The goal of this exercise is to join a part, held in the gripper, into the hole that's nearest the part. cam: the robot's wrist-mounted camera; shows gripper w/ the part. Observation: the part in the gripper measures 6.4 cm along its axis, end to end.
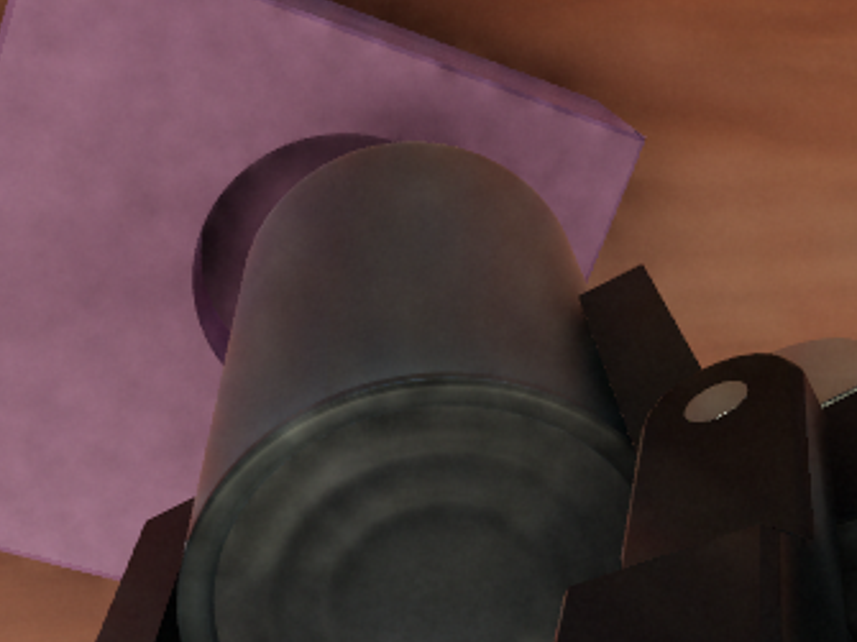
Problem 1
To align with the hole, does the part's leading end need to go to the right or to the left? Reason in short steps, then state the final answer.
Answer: Leading end at (412, 301), hole at (346, 282)
Gap along the axis ≈ 24.6 mm
Pushed straight in, it lands at (399, 249)
Its miss has a component of 57.6 px to the right
Scale that way ≈ 6.9 px/mm
Offset = 57.6 / 6.9 = 8.3 mm
Answer: Left
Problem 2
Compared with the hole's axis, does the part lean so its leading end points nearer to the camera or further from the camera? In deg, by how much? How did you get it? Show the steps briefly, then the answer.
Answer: Leading end at (412, 301)
50 mm back along its center line: (433, 519)
If it were straight, that would be at (453, 468)
The difference has a component of 48.2 px further from the camera
At about 9.85 px/mm, that's 48.2 / 9.85 = 4.9 mm
Its tail end leans asin(4.9 / 50) = 6° that way, so its leading end points nearer to the camera
Answer: 6° nearer
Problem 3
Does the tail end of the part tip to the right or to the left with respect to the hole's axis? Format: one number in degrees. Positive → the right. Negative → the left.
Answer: -3
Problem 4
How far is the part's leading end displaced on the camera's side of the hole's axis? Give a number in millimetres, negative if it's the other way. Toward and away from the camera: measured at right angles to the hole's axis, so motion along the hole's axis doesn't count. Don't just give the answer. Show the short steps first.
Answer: Leading end at (412, 301), hole at (346, 282)
Gap along the axis ≈ 24.6 mm
Pushed straight in, it lands at (399, 249)
Its miss has a component of 24.0 px nearer to the camera
Scale that way ≈ 6.59 px/mm
Offset = 24.0 / 6.59 = 3.6 mm
Answer: 3.6
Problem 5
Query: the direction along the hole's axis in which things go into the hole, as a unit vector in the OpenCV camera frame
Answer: [-0.14, -0.29, 0.94]
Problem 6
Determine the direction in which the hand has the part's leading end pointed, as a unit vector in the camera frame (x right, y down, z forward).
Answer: [-0.11, -0.39, 0.91]
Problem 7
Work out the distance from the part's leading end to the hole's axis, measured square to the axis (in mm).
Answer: 9.1
